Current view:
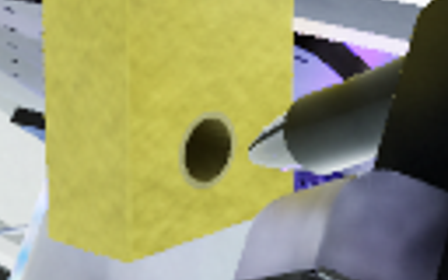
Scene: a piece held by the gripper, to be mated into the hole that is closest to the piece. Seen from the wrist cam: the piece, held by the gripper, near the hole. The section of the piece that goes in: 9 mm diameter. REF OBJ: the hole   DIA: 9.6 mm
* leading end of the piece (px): (259, 152)
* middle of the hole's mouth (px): (208, 150)
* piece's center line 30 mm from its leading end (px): (364, 116)
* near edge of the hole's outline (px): (185, 144)
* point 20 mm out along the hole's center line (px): (309, 173)
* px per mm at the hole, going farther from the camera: 4.7
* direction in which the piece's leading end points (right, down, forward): [-0.58, 0.28, 0.77]
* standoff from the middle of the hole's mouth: 6.6 mm
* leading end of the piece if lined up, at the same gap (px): (240, 157)
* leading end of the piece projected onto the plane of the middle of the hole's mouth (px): (227, 145)
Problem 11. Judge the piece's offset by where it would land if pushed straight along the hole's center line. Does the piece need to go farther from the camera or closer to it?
Closer to the camera, by 3.7 mm.
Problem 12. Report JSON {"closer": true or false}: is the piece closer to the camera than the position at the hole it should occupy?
{"closer": false}
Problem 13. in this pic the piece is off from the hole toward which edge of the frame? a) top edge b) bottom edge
a
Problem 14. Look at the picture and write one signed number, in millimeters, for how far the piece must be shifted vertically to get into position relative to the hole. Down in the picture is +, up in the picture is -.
+1.3 mm
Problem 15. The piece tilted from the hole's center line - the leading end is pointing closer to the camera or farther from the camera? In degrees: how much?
farther, 23°
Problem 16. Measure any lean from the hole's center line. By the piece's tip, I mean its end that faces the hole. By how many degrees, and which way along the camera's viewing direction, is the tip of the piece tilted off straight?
23° away from the camera
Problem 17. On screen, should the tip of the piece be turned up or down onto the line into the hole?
up
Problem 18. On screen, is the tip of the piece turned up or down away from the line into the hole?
down
